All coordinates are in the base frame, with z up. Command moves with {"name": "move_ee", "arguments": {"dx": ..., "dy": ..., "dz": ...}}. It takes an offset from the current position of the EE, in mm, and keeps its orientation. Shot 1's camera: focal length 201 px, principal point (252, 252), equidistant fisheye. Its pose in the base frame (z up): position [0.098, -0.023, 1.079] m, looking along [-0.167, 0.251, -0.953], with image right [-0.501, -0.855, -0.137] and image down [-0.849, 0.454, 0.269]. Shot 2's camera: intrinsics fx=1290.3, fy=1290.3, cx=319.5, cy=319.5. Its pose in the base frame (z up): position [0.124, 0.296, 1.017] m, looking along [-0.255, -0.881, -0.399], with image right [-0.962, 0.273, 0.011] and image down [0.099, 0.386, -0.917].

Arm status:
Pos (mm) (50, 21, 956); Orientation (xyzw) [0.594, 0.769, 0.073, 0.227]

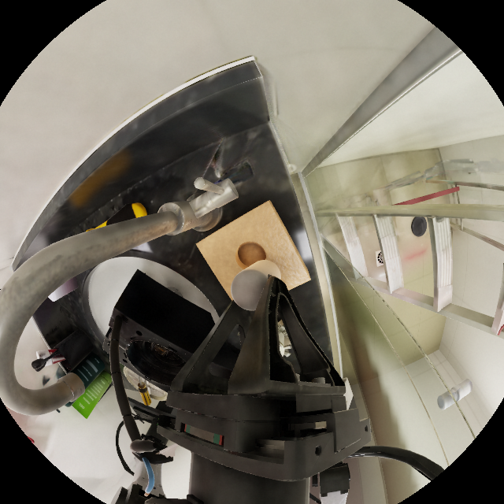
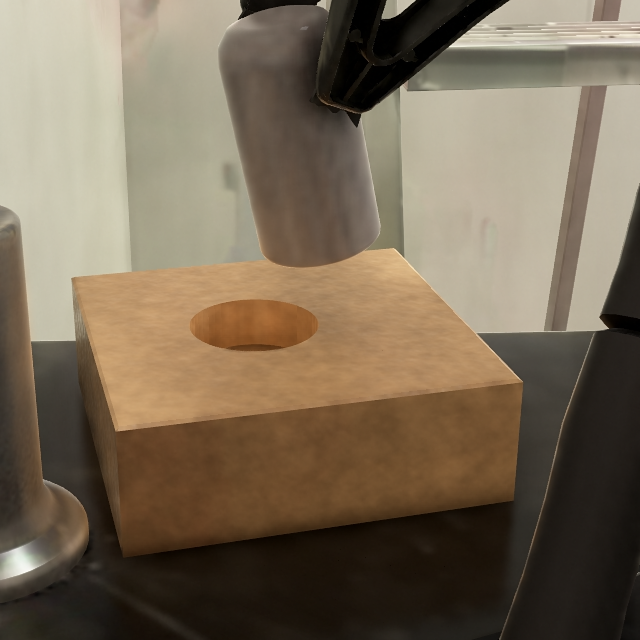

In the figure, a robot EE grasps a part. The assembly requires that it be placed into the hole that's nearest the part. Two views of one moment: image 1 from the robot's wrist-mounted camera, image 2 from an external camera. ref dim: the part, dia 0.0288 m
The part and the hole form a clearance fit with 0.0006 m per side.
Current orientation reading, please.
[0.594, 0.769, 0.073, 0.227]
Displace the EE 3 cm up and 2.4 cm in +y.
{"name": "move_ee", "arguments": {"dx": 0, "dy": 24, "dz": 30}}
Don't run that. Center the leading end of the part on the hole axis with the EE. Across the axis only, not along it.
{"name": "move_ee", "arguments": {"dx": 18, "dy": 7, "dz": 0}}
